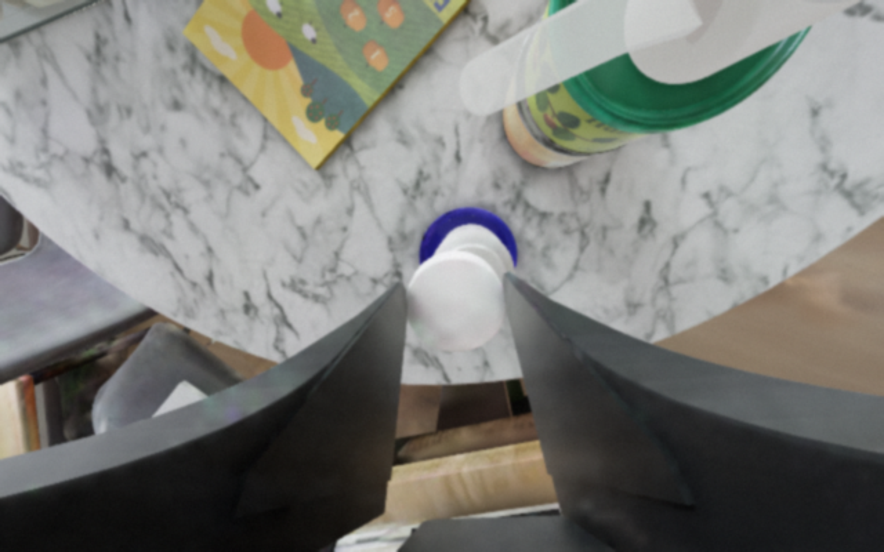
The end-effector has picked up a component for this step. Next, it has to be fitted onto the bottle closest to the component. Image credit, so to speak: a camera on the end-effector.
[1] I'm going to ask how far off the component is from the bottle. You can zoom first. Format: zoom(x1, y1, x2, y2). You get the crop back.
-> zoom(340, 220, 520, 400)
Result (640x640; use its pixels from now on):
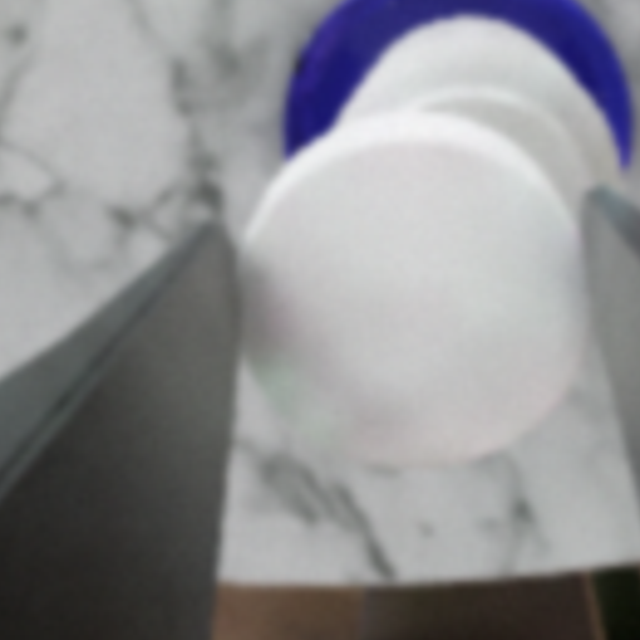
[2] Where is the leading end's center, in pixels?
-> [412, 271]
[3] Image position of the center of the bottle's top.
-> [470, 225]
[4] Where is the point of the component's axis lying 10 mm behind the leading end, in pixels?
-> [413, 300]
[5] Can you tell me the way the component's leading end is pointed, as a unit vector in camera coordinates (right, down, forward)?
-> [0.02, -0.31, 0.95]
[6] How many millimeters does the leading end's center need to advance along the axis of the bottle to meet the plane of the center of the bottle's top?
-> Unclear from this far: about 11 to 27 mm. A closer look would help.
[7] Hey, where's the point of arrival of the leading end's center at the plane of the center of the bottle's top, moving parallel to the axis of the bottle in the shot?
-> [416, 238]
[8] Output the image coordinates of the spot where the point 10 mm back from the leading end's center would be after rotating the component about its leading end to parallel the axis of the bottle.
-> [408, 295]
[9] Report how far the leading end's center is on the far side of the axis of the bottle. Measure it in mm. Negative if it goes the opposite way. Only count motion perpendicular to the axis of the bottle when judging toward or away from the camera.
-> 2.6
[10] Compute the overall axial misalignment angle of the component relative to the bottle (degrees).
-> 5°
